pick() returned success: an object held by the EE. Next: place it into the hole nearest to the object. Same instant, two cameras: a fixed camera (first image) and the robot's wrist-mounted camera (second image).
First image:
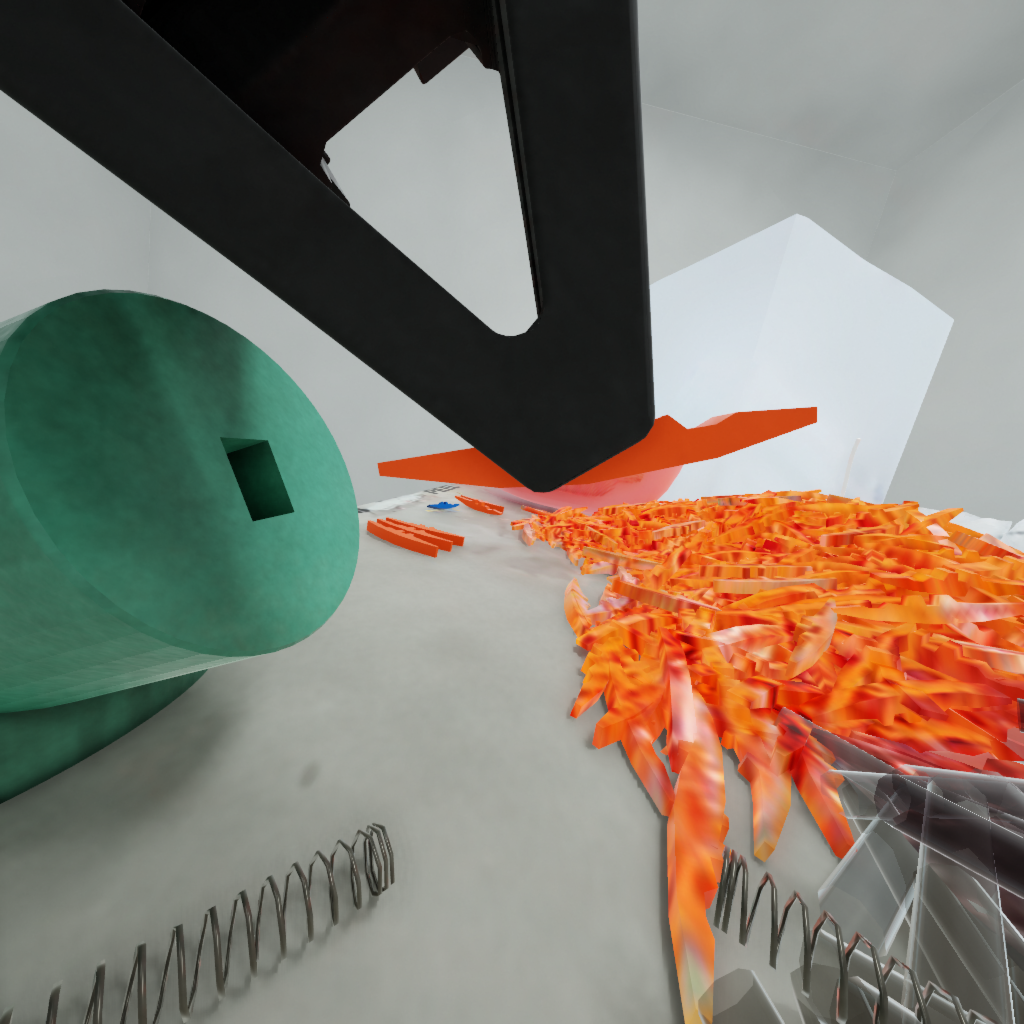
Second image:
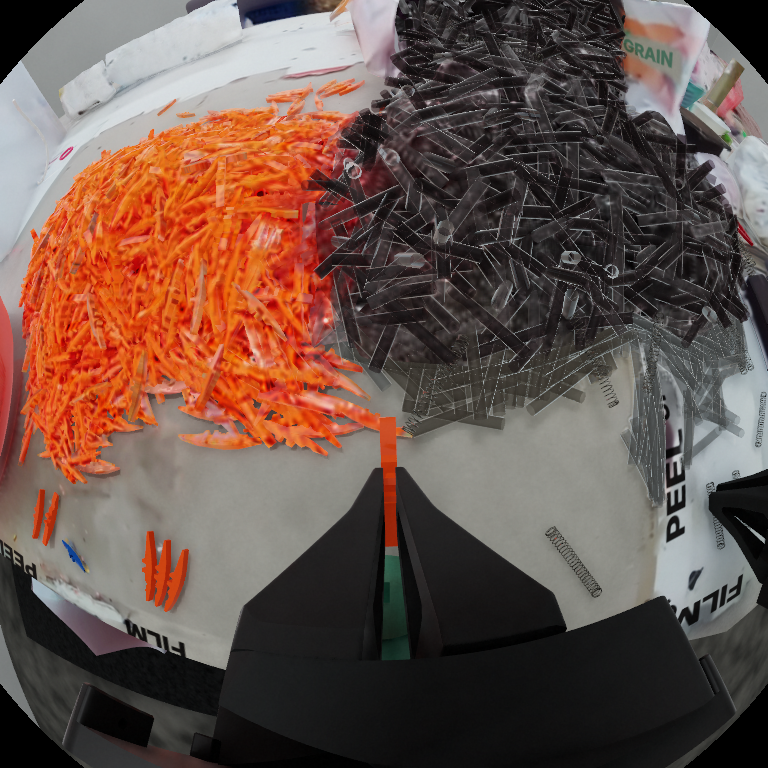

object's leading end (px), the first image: (388, 469)
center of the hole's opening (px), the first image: (260, 478)
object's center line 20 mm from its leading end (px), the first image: (547, 447)
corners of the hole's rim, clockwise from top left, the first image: (219, 437), (267, 440), (294, 512), (252, 521)
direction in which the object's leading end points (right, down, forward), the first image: [-0.99, 0.12, 0.10]
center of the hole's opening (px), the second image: (378, 592)
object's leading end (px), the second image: (391, 545)
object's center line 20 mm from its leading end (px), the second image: (389, 496)
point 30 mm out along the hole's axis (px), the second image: (375, 533)
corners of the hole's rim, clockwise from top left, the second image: (368, 582), (389, 582), (389, 602), (367, 602)
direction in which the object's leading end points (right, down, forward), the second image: [0.03, 1.00, 0.05]
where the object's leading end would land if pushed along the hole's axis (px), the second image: (392, 584)
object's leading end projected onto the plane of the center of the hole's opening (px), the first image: (242, 513)

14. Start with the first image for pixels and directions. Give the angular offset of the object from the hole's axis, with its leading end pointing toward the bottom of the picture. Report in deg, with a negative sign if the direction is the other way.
-8

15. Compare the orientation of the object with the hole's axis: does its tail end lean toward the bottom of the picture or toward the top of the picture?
down

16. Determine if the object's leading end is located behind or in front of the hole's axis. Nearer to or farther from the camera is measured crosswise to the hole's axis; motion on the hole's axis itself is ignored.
in front

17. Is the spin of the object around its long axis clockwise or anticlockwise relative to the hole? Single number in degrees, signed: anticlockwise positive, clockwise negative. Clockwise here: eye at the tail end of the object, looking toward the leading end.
+1
